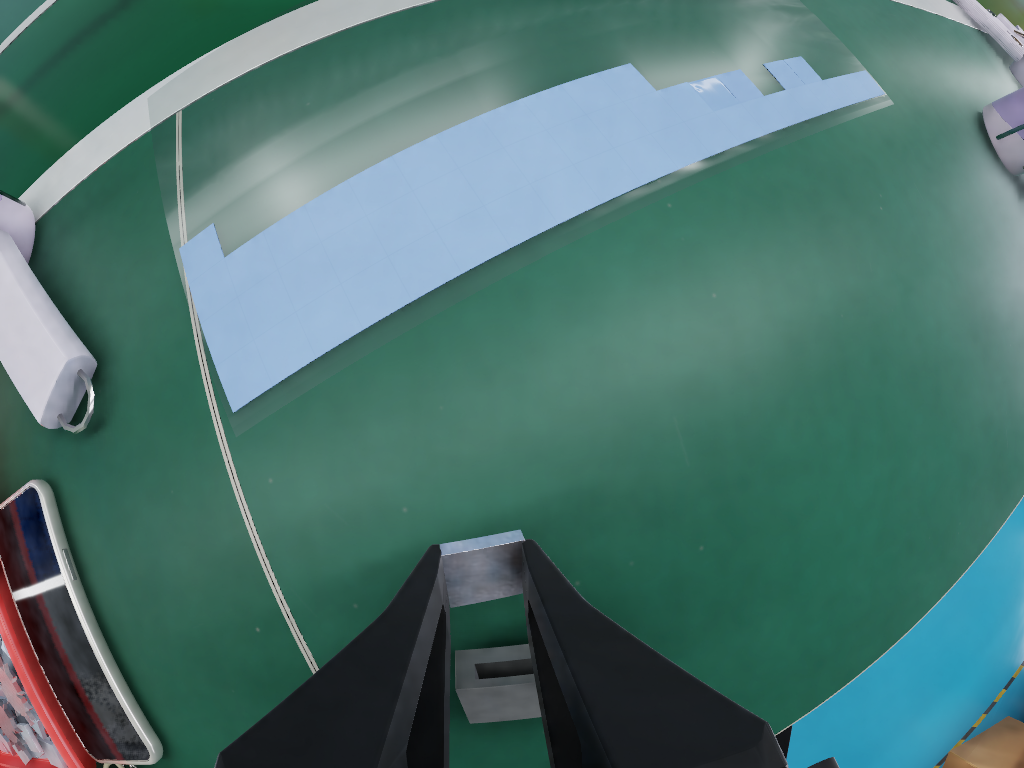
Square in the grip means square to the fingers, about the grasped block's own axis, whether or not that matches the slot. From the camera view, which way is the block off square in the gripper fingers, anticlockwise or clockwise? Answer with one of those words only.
anticlockwise
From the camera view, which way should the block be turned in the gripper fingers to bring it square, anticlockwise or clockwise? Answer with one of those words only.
clockwise
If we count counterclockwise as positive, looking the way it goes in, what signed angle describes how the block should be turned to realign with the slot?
-11°
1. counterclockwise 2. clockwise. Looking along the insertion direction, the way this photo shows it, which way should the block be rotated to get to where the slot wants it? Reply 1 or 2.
2
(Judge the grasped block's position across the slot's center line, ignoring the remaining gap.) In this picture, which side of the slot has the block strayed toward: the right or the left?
It has strayed toward the left.
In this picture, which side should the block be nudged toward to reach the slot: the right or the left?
It should be nudged toward the right.
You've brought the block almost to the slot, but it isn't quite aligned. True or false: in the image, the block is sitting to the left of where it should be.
True
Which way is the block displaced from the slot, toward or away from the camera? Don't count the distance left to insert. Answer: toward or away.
away
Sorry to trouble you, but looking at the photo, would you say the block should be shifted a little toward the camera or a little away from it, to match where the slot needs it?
toward
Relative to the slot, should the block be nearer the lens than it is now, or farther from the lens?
Nearer
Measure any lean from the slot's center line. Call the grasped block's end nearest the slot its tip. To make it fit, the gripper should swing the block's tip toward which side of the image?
Right
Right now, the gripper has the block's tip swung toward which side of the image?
Left
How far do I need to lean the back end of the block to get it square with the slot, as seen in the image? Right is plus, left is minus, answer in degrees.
-4°
